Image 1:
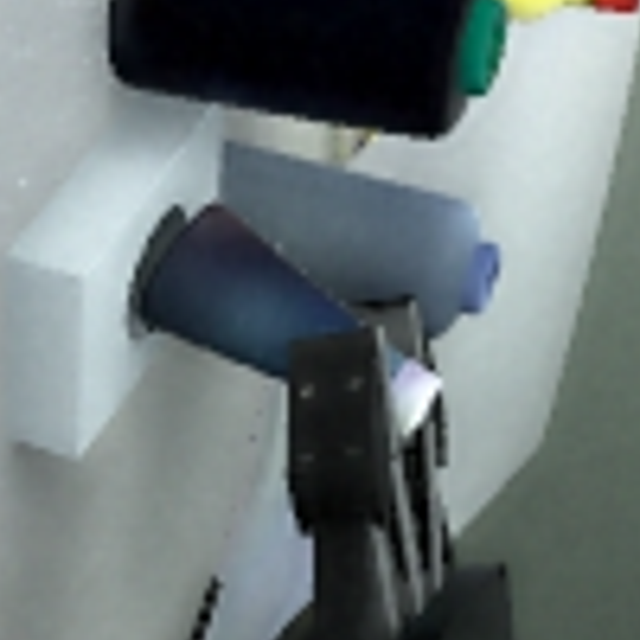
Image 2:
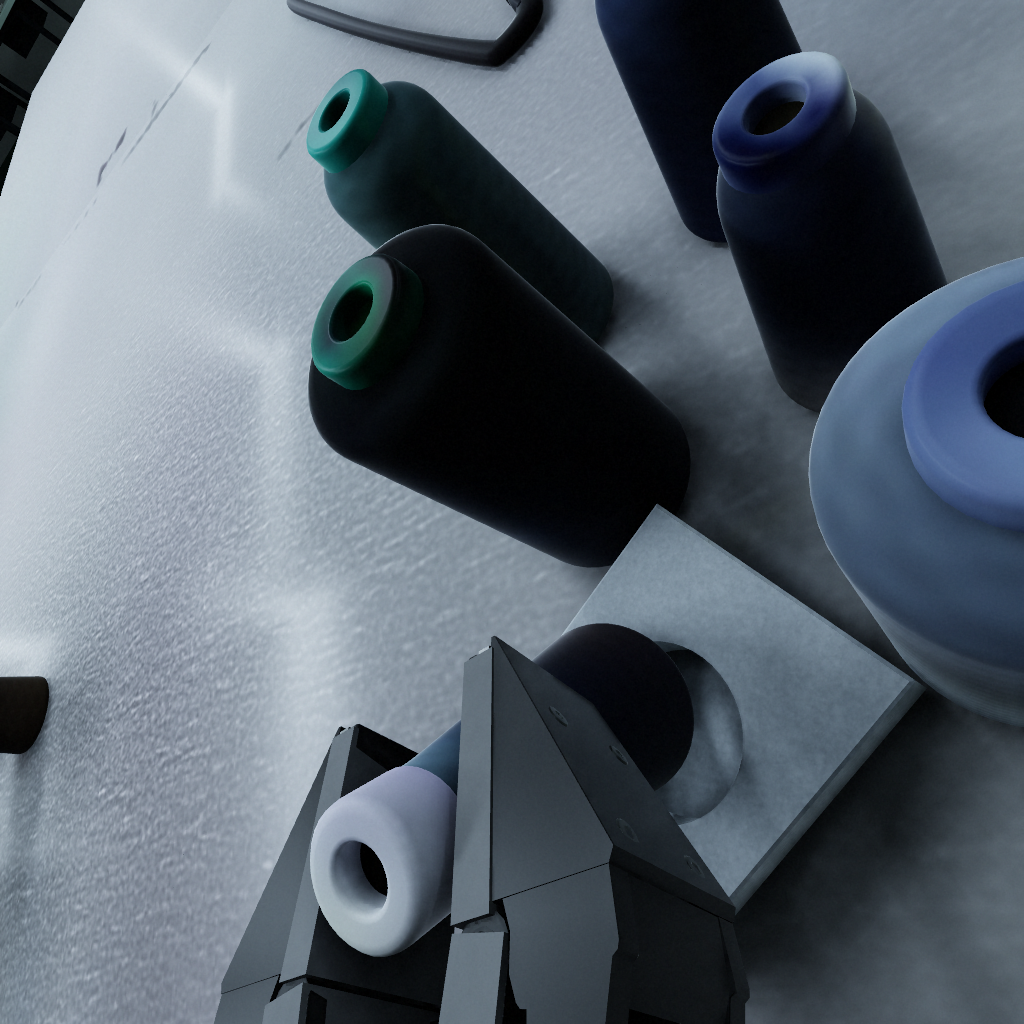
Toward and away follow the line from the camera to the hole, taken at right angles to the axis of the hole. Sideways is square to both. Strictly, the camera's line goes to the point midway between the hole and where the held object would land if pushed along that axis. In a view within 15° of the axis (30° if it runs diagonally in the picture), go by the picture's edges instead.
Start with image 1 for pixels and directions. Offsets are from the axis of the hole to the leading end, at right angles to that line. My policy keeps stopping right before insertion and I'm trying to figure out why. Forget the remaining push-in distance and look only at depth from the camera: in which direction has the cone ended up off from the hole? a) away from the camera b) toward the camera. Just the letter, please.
b

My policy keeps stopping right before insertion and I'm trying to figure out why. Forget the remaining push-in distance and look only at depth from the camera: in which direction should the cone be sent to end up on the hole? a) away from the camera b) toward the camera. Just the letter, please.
a

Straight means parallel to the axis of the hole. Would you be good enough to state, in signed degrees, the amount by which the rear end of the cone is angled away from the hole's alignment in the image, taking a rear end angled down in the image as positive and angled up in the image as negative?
+16°

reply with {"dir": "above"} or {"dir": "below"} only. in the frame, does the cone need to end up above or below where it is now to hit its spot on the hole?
{"dir": "below"}

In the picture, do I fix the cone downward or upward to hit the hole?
Fix it downward in the picture.
